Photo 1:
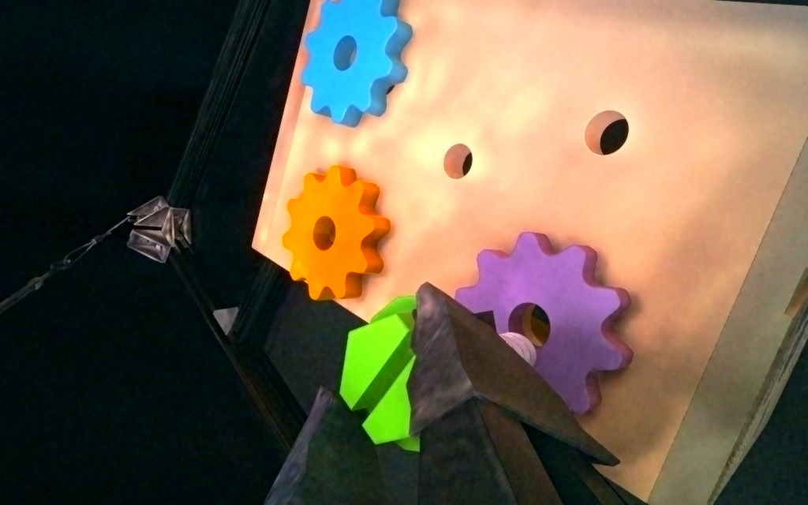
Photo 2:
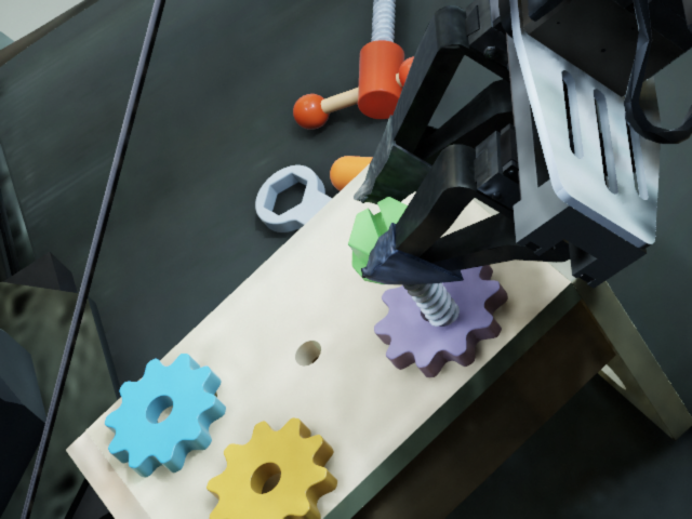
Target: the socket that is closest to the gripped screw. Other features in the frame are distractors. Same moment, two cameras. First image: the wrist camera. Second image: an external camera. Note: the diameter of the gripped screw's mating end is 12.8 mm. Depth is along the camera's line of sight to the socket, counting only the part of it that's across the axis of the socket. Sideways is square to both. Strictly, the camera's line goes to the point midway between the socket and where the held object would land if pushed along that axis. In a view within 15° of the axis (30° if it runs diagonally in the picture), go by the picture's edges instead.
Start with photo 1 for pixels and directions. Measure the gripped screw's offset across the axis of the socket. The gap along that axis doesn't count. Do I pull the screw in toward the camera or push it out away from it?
Pull it in toward the camera, 4 mm.
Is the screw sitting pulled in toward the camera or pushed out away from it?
Pushed out away from the camera, 4 mm.
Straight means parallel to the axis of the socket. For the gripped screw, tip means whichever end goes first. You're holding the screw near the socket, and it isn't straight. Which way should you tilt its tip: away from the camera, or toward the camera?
toward
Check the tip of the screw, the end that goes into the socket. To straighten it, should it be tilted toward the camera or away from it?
Toward the camera
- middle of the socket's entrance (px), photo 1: (528, 326)
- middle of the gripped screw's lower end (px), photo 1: (519, 351)
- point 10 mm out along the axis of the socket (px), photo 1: (510, 328)
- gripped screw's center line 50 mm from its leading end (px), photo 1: (414, 374)
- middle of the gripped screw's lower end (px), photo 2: (446, 315)
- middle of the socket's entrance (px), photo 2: (435, 307)
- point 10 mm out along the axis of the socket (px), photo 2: (424, 293)
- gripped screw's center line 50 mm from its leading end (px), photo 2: (392, 239)
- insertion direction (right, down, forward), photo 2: [0.46, 0.54, 0.71]
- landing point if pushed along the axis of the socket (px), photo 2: (447, 316)
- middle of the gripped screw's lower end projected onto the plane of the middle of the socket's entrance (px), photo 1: (521, 351)
